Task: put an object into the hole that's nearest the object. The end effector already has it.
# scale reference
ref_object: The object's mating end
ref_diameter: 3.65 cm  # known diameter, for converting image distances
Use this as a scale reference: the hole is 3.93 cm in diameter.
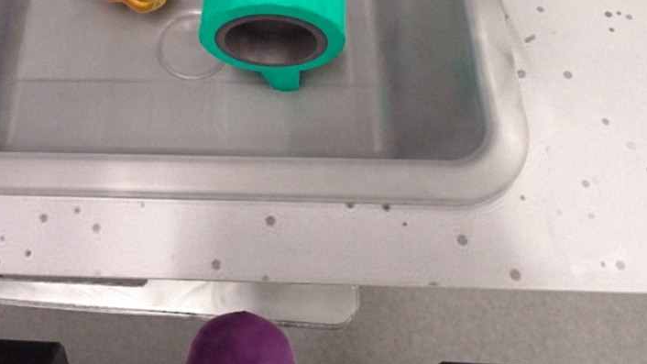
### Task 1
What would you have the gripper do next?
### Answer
Shift the object 2 mm right. Then slide it straight in.
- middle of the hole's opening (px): (270, 43)
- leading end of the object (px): (244, 310)
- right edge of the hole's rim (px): (317, 46)
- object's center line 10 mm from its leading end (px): (242, 343)
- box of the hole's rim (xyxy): [223, 19, 317, 63]
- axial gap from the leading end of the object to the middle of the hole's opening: 102 mm
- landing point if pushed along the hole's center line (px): (265, 42)
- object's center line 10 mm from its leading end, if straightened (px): (242, 343)
